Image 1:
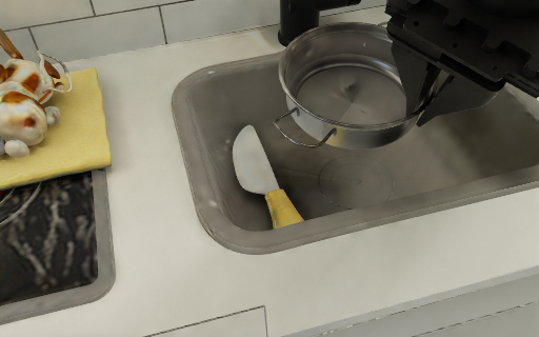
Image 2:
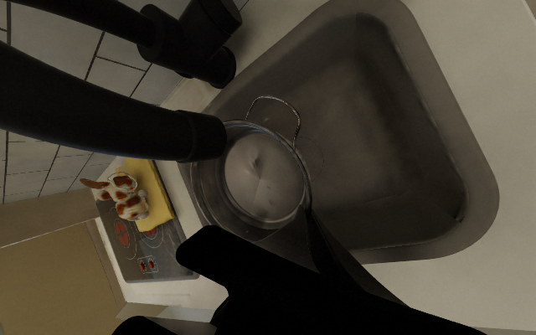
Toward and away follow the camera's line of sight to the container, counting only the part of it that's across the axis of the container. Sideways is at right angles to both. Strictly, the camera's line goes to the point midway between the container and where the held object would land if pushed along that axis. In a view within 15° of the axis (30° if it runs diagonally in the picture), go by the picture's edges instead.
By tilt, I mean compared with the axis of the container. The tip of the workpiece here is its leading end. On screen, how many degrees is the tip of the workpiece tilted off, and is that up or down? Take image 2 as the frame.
6°, up
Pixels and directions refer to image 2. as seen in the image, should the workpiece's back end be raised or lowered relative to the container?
it should be raised.
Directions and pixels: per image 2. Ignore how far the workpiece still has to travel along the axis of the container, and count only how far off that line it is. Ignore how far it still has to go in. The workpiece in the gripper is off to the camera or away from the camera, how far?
Away from the camera, 6.4 mm.
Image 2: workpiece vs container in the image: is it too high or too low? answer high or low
low
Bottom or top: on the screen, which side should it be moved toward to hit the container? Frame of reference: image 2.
top
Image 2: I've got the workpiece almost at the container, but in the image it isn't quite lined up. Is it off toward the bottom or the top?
bottom
